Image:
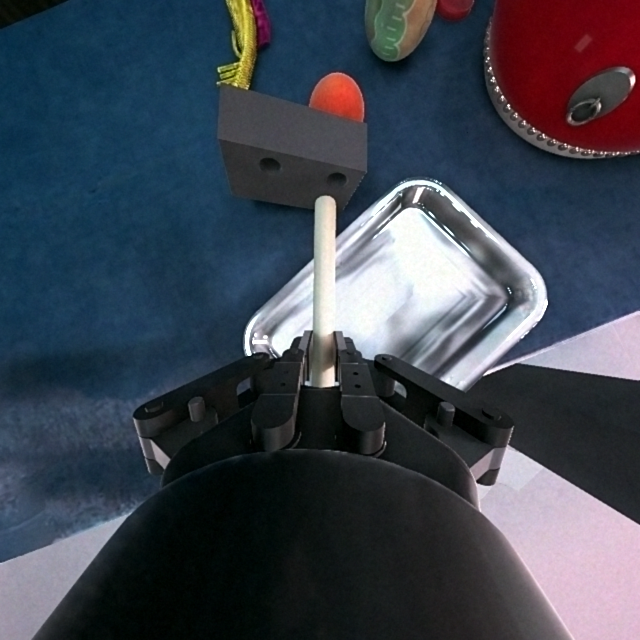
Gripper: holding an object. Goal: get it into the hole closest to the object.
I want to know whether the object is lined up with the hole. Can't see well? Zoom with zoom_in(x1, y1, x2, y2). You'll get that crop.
zoom_in(270, 120, 410, 260)
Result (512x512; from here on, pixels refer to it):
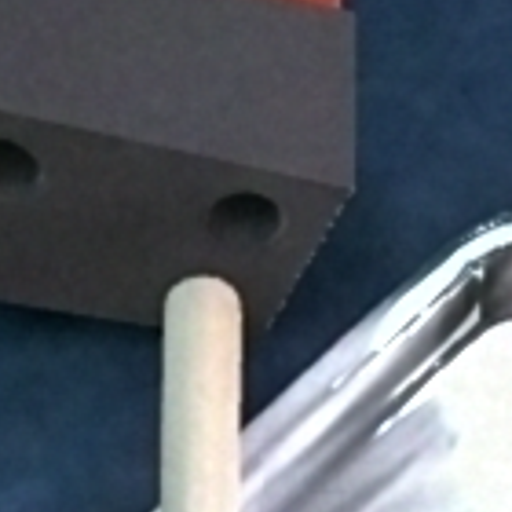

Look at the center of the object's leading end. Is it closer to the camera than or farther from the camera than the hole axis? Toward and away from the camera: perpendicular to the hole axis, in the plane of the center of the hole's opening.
Closer

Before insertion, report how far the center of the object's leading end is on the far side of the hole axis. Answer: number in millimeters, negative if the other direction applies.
-8
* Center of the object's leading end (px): (202, 294)
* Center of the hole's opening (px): (243, 220)
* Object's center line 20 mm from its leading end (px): (201, 380)
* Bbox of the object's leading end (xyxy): [169, 271, 236, 315]
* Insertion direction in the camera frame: [0.02, -1.00, 0.07]
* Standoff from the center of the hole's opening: 23 mm
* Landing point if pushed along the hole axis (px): (204, 195)
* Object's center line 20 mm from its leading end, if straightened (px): (200, 381)
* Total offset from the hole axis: 12 mm
